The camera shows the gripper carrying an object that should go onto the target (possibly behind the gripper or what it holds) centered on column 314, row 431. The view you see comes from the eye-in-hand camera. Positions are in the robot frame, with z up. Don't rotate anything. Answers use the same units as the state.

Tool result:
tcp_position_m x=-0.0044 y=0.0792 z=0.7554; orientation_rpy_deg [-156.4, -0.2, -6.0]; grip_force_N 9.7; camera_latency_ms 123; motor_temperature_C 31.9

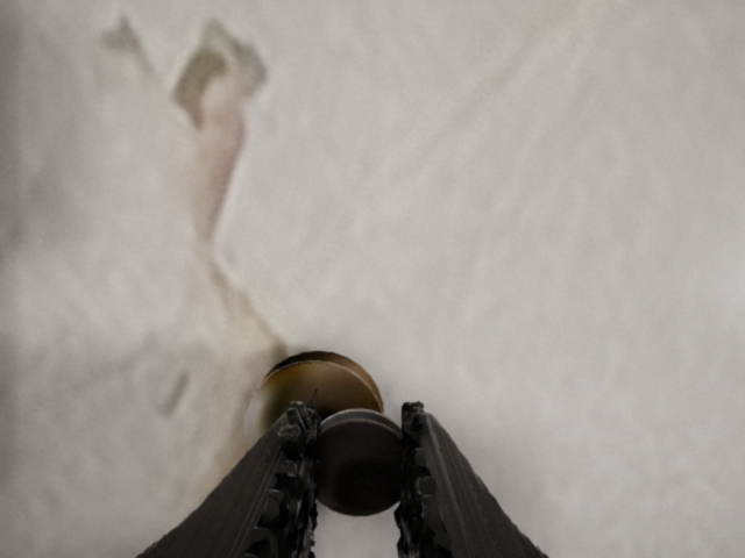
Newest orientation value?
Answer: [-156.4, -0.2, -6.0]
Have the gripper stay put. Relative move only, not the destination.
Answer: x=0.0000 y=0.0000 z=0.0000
